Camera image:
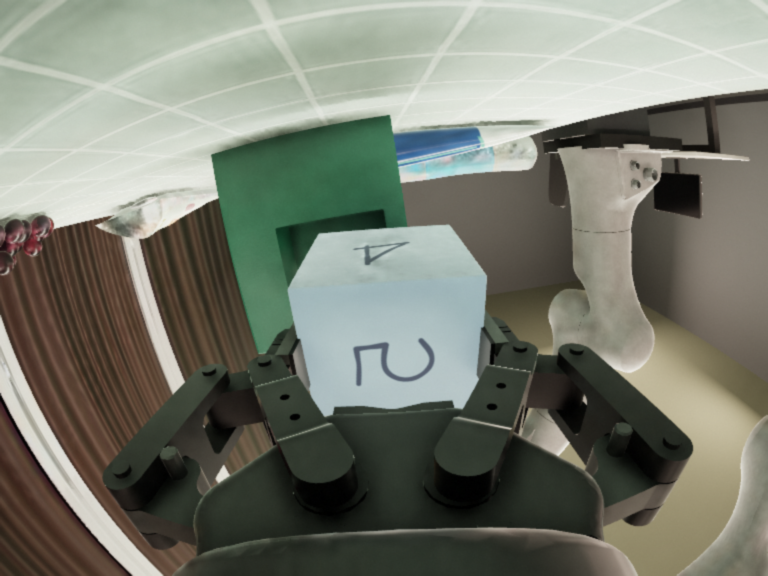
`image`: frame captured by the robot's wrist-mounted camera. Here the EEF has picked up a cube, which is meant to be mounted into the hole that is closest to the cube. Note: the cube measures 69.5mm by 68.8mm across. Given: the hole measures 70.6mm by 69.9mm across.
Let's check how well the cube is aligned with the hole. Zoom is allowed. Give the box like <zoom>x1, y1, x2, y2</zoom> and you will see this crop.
<zoom>270, 50, 580, 360</zoom>
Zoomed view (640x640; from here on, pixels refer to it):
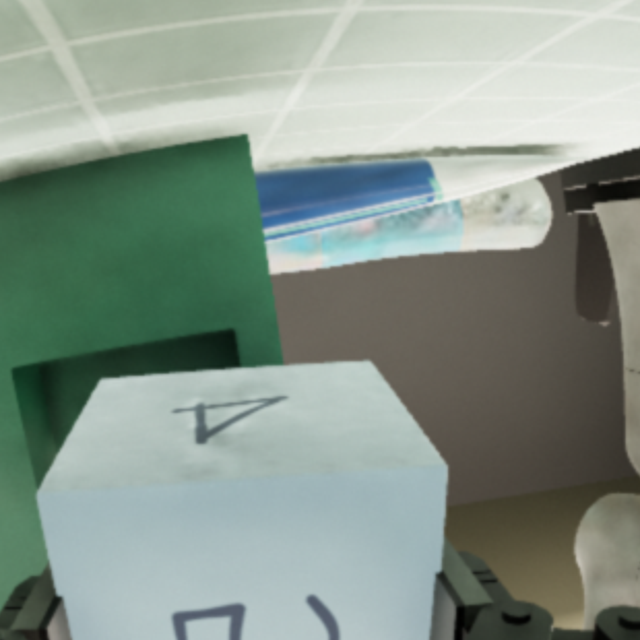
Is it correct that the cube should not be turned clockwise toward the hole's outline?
Yes
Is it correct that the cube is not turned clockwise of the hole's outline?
No
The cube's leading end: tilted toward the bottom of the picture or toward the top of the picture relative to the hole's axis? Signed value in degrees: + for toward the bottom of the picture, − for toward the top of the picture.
-7
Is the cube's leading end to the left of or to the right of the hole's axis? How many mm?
right, 31.6 mm
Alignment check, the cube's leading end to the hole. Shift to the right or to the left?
left
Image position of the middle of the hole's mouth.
(140,457)
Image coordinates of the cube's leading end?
(243,491)
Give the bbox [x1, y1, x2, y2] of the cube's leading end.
[99, 359, 371, 605]
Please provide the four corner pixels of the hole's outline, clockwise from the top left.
(10,368), (234,328), (267,543), (58,573)
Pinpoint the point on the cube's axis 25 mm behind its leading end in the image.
(246,534)
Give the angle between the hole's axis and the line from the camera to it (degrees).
16°
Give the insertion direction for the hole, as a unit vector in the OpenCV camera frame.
[-0.01, -0.29, 0.96]
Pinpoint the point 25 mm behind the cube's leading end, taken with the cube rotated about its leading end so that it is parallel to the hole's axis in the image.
(246,522)
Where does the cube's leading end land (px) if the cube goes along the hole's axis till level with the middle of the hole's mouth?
(241,460)
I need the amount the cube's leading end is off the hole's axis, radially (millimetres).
31.7 mm
